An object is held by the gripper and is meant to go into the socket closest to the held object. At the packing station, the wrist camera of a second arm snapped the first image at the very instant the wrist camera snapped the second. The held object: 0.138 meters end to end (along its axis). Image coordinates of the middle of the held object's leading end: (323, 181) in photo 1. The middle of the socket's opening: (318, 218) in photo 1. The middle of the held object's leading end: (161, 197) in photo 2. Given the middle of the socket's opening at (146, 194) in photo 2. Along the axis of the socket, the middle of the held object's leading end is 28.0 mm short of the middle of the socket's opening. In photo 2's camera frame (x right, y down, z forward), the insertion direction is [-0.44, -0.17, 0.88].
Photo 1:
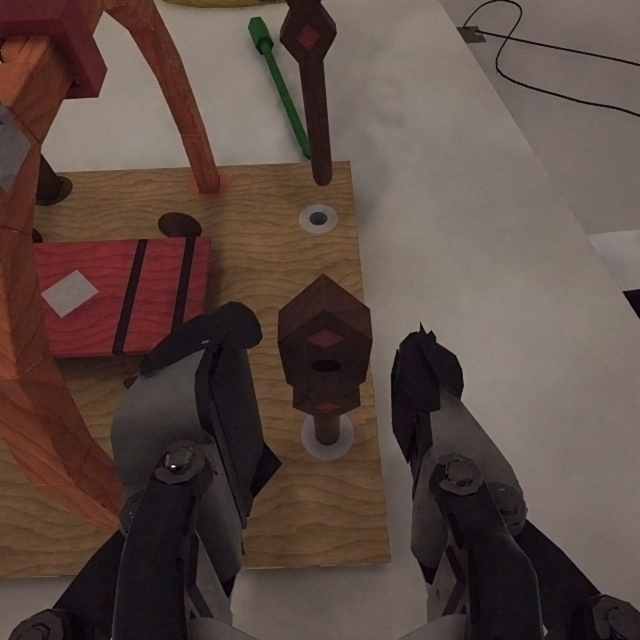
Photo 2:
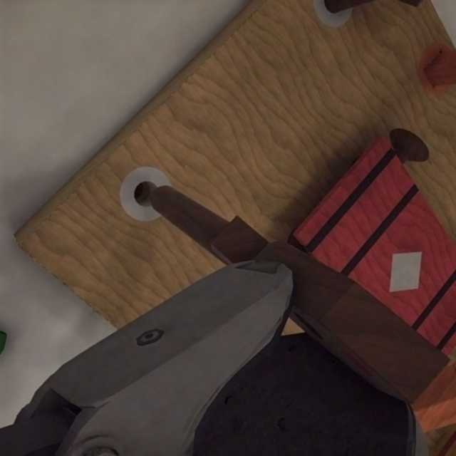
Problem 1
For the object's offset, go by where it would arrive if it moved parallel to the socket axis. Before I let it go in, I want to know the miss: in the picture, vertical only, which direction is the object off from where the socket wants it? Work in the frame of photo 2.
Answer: Up
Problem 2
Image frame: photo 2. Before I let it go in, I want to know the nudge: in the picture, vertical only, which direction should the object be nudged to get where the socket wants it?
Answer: Down
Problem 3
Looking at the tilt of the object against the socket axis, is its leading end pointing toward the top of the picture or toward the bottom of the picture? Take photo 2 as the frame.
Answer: Up
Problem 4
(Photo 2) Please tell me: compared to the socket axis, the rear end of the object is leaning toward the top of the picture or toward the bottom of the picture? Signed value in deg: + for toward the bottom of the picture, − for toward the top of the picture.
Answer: 6
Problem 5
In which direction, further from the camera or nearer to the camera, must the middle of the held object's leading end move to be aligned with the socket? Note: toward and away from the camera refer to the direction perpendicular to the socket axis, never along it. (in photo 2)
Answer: Further
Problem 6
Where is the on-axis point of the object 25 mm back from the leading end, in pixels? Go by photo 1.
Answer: (319, 140)
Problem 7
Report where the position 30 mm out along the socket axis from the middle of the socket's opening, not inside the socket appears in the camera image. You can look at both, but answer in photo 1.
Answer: (317, 179)
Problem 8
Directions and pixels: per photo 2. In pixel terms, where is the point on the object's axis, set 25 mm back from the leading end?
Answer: (184, 212)
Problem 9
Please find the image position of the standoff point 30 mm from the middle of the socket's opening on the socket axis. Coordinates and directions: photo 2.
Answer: (170, 202)
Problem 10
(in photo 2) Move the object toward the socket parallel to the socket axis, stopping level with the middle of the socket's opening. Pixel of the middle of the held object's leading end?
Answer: (139, 189)
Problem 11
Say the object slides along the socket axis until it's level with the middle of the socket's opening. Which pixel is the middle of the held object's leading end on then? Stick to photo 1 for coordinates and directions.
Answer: (324, 217)
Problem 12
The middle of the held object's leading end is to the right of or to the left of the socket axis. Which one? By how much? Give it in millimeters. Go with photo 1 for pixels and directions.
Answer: 4 mm right
